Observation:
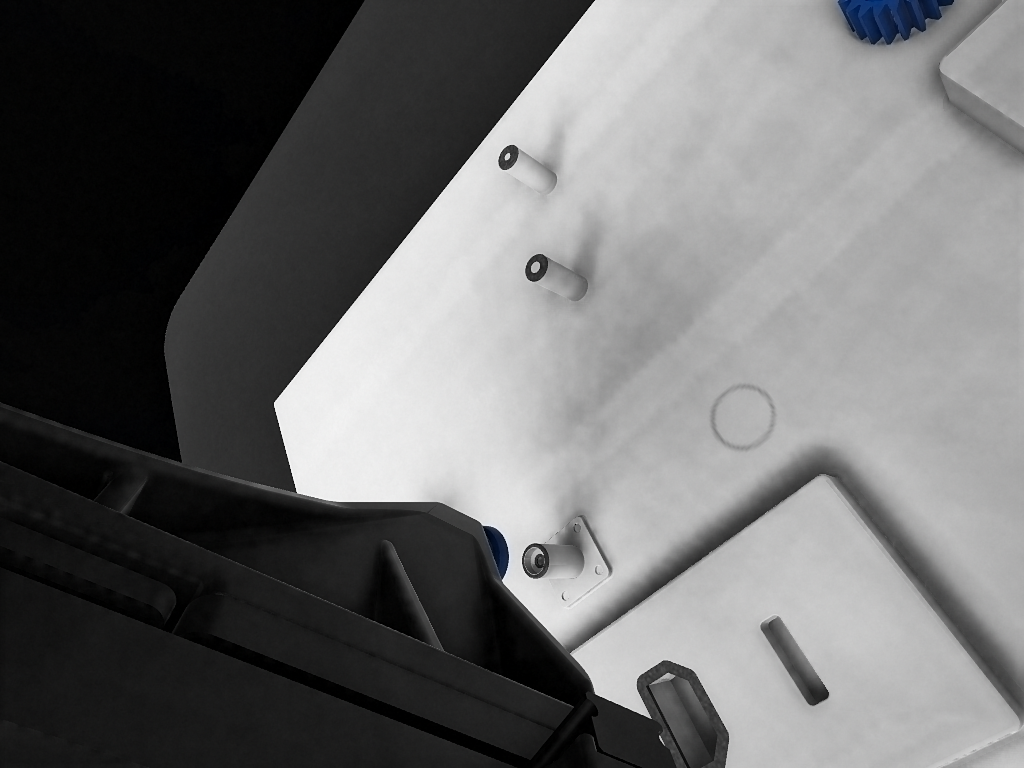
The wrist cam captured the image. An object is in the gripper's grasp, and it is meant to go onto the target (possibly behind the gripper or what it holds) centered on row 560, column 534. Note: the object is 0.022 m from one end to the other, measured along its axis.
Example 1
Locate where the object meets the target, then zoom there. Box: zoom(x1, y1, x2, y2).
zoom(440, 490, 570, 620)
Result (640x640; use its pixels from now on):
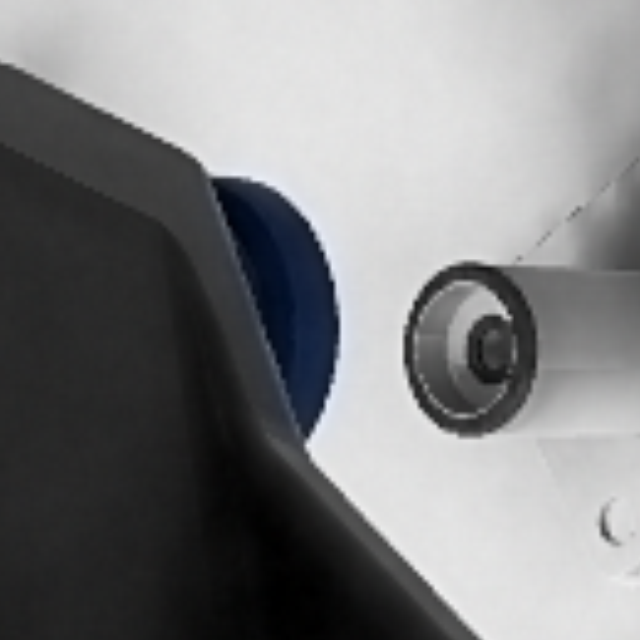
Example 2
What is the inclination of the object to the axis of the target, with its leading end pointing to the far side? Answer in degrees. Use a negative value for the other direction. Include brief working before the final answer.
If it were straight, the object would be seen about 43° from end-on
It's seen about 43° from end-on
Its back end leans 43 - 43 = 0°
Answer: 0
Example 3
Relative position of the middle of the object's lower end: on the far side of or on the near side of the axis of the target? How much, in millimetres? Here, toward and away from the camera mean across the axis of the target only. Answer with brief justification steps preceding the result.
Leading end at [232, 333], target at [463, 349]
Gap along the axis ≈ 11.9 mm
Pushed straight on, it lands at [393, 337]
Its miss has a component of 70.4 px to the far side
Scale that way ≈ 15.42 px/mm
Offset = 70.4 / 15.42 = 4.6 mm
Answer: far side, 4.6 mm
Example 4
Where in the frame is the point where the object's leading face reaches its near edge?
[346, 335]
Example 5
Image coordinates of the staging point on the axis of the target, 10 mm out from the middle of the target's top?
[330, 346]
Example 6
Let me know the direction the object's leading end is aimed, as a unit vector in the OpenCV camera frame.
[0.66, 0.21, 0.72]
